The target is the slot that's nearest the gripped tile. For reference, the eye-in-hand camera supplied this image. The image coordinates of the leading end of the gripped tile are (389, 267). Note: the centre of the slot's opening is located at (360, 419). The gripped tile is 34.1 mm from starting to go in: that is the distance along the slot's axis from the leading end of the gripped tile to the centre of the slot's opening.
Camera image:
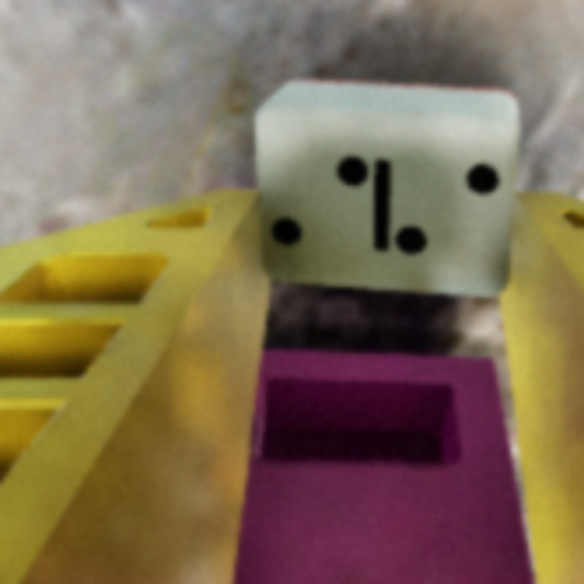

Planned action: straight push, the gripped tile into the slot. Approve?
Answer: Not yet. Swing the gripped tile's back end 8° right and 17° to the near side, pivoting on its leading end. Twist it 12° counterclockwise, as seen from its back end. Move the gripped tile 2 mm to the far side. Then guide it straight in.
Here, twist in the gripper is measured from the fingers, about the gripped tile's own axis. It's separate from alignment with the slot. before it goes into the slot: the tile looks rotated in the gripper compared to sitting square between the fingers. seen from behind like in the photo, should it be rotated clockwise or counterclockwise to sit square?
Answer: counterclockwise
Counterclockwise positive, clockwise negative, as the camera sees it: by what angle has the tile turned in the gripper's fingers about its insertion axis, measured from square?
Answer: -9°
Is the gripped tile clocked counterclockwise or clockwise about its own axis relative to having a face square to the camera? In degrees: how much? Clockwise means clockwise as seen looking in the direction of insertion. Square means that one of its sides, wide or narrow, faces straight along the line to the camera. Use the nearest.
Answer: clockwise, 8°
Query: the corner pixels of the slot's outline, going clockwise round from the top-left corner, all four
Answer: (264, 377), (453, 384), (463, 464), (255, 460)
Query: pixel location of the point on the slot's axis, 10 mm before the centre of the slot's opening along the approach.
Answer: (367, 377)
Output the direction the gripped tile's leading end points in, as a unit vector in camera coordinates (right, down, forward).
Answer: [-0.03, 0.95, 0.32]
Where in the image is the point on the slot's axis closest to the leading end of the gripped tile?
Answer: (388, 256)
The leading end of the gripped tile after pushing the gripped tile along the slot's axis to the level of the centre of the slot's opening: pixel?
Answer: (361, 430)
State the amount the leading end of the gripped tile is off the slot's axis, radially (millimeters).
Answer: 2 mm
